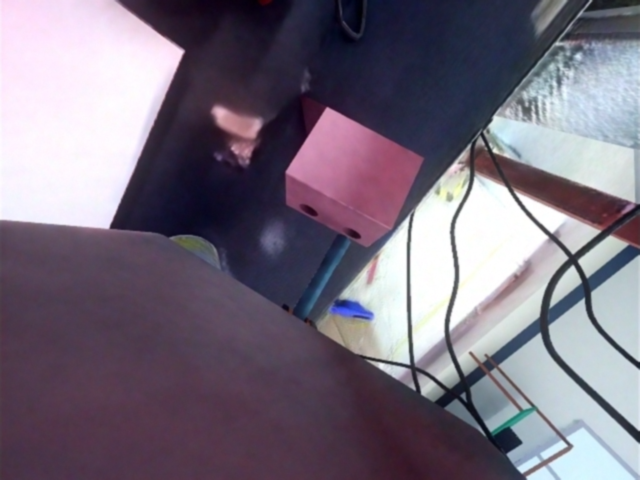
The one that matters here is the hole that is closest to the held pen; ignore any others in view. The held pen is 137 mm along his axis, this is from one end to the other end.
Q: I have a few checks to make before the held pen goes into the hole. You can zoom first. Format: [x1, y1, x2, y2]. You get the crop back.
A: [300, 200, 400, 300]
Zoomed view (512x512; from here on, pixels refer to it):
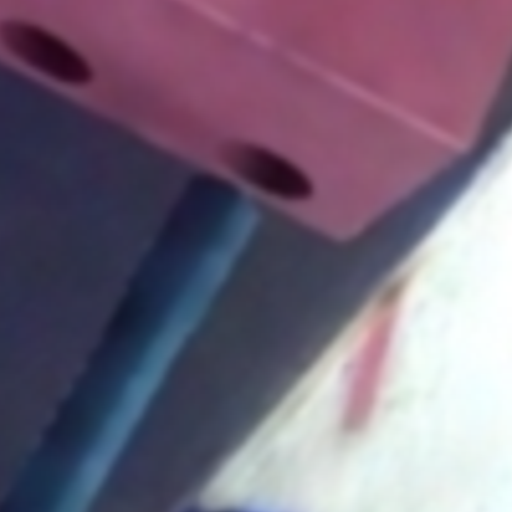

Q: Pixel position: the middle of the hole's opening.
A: (262,169)

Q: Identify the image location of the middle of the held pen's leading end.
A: (227,192)

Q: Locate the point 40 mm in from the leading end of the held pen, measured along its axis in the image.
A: (83,436)

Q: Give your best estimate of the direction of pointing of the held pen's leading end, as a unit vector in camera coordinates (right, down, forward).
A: [0.50, -0.79, 0.35]

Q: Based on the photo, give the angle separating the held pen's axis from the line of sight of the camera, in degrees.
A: 66°

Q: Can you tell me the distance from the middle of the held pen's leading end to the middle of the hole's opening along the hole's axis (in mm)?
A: 5 mm

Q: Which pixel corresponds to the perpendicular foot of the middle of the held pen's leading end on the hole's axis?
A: (246,202)

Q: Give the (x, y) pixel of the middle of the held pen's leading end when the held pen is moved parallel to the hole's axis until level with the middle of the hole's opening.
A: (243,160)

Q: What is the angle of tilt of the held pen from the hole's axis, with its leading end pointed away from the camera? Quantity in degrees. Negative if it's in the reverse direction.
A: 5

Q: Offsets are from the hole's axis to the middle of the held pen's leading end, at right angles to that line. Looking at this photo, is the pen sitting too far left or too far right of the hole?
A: It's sitting too far left.

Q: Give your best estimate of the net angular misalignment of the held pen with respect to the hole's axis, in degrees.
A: 6°
